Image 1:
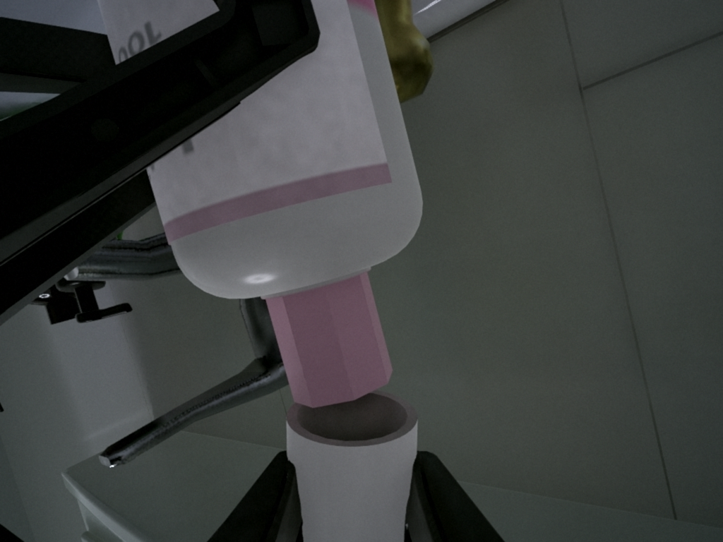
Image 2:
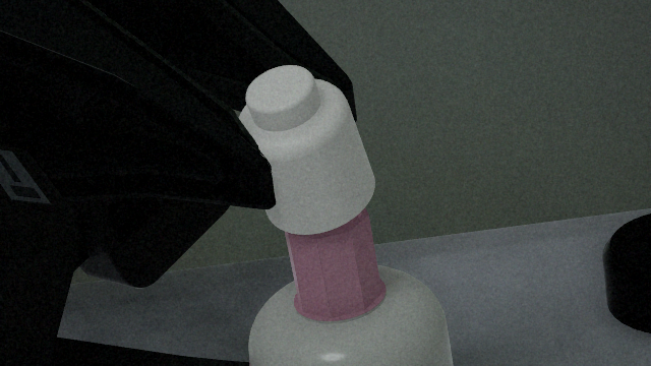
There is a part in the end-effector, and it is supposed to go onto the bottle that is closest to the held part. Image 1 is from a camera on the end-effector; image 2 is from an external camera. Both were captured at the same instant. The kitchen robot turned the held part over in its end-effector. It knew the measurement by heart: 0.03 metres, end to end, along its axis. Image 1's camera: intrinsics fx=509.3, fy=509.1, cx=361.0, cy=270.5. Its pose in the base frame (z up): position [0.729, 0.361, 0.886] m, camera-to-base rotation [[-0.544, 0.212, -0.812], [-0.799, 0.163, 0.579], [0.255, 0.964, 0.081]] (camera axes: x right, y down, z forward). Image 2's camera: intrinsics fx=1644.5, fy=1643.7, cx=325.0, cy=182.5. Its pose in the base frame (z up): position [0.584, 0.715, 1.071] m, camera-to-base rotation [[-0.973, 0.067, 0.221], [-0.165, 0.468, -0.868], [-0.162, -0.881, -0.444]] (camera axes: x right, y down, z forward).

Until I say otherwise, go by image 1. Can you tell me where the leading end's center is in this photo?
(352, 413)
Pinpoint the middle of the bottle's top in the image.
(344, 385)
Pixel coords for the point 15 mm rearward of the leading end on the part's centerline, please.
(351, 489)
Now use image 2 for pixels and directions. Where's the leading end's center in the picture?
(320, 194)
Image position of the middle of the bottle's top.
(324, 216)
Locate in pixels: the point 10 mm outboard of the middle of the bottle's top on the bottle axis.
(317, 173)
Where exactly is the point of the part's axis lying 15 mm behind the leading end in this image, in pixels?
(299, 140)
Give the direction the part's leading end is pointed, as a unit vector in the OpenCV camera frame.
[0.27, 0.72, 0.64]
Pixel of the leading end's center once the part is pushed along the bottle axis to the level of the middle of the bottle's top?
(324, 216)
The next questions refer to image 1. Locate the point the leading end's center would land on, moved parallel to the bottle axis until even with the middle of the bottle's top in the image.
(344, 386)
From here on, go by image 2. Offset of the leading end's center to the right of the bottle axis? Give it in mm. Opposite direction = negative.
-0.1
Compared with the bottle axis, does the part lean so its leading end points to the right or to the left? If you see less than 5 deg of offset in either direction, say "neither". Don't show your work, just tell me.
Right
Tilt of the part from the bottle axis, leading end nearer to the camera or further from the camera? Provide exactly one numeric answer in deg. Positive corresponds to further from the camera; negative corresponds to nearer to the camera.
+14
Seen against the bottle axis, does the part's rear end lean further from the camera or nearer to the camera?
Nearer
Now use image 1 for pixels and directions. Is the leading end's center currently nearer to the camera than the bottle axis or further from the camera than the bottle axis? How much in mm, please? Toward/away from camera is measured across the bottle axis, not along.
0.2 mm nearer
